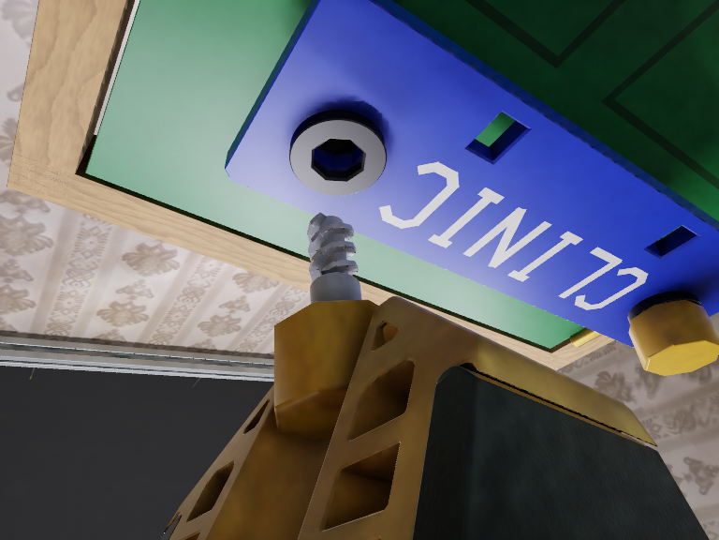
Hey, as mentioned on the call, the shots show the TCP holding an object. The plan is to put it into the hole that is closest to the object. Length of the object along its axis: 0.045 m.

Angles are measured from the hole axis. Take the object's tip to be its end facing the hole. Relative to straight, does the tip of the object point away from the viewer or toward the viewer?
toward
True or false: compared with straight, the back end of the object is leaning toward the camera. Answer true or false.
false
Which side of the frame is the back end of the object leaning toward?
Right
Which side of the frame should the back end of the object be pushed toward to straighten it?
Left
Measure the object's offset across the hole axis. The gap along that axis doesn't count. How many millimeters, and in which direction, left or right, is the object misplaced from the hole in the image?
2.1 mm, left
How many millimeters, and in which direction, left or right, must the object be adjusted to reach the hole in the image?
2.1 mm, right
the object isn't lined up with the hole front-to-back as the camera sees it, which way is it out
back, away from the camera
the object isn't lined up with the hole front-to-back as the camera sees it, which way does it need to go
forward, toward the camera
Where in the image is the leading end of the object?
(330, 223)
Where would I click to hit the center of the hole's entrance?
(338, 160)
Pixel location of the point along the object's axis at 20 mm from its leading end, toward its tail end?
(335, 297)
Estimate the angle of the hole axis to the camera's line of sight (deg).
39
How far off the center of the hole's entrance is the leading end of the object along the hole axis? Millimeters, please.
19.6 mm
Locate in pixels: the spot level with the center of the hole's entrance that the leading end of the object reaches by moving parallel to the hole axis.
(329, 166)
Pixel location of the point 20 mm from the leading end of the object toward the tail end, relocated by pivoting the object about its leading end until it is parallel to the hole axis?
(330, 296)
